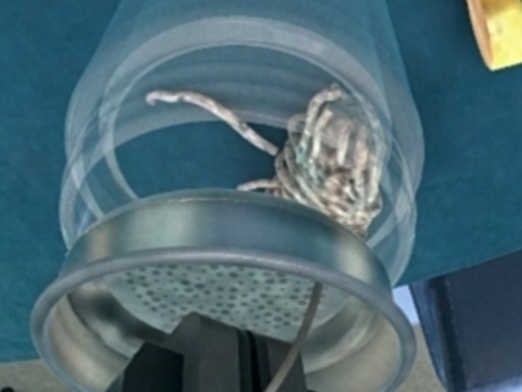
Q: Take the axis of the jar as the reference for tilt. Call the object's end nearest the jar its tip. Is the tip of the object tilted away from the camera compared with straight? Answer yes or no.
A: no

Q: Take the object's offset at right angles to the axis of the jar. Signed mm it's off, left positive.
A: 0.7 mm

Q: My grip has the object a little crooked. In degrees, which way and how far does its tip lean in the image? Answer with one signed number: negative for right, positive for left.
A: 2°

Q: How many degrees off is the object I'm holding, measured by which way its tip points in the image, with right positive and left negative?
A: -2°

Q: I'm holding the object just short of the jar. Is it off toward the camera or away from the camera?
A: It's off toward the camera.

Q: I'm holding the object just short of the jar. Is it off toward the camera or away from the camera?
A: It's off toward the camera.
